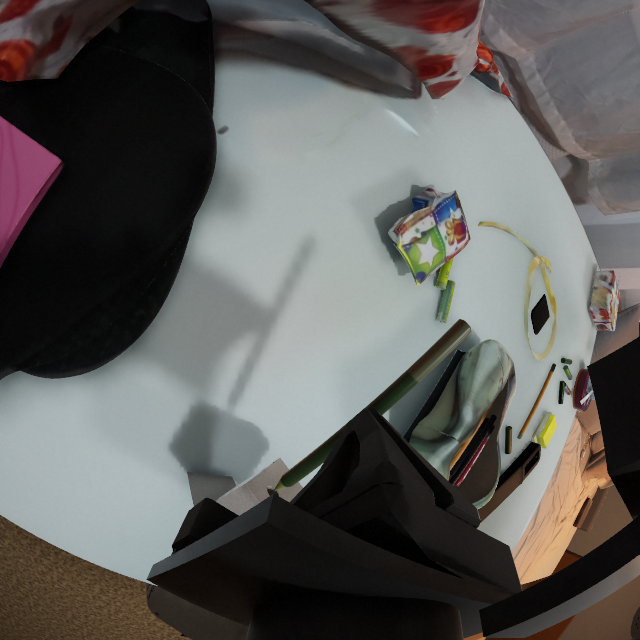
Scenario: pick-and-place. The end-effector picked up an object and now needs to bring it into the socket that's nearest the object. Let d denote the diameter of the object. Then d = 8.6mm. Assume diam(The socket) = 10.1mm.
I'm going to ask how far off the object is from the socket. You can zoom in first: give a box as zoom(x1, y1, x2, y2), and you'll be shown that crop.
zoom(240, 440, 340, 540)
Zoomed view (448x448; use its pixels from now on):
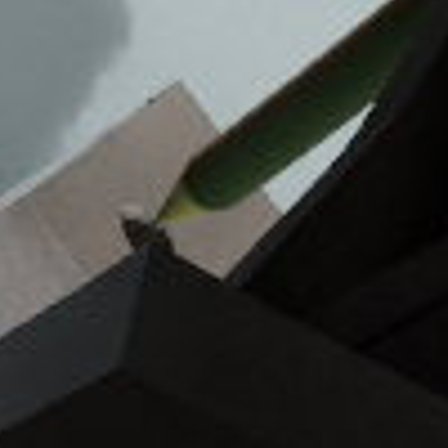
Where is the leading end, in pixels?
(155, 224)
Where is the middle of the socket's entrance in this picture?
(148, 237)
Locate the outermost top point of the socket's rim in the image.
(126, 205)
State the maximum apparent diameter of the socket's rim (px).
77
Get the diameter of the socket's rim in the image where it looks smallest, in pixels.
38
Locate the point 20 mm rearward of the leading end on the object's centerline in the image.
(256, 148)
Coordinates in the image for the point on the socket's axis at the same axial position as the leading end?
(158, 231)
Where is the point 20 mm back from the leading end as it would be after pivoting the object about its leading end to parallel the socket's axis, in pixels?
(270, 151)
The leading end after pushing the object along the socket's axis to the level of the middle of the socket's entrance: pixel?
(145, 230)
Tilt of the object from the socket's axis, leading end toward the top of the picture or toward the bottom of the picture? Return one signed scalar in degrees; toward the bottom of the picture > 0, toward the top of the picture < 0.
4
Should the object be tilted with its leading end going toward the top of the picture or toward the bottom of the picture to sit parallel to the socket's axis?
Up
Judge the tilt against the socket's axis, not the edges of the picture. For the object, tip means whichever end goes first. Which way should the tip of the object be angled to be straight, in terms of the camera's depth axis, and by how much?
Toward the camera, 7°
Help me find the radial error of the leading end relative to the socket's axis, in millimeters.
1.1
